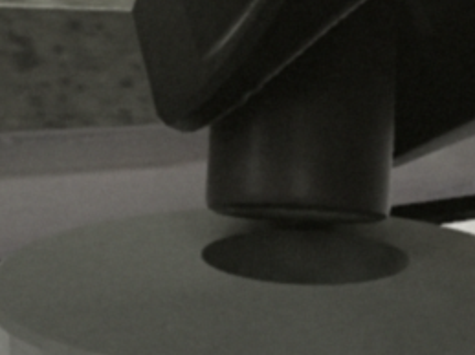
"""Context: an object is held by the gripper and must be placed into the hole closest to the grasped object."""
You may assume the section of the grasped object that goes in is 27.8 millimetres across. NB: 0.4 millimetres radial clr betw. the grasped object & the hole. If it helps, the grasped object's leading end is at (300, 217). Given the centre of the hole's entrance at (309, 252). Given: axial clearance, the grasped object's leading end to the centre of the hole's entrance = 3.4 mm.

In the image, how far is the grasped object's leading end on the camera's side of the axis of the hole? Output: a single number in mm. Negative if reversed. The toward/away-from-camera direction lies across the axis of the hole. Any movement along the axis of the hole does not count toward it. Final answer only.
-7.9
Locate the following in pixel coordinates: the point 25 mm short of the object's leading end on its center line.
(308, 61)
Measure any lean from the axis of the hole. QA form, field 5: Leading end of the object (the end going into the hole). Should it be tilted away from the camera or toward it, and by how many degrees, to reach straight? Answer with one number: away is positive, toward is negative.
15.7°
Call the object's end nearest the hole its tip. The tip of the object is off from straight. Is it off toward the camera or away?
toward
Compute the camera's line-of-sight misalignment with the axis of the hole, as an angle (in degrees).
74.8°
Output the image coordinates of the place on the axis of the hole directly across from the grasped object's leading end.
(310, 229)
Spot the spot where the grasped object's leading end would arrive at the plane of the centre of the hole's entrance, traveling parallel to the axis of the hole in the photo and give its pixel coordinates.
(299, 238)
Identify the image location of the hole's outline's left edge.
(203, 248)
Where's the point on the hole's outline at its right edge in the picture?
(407, 255)
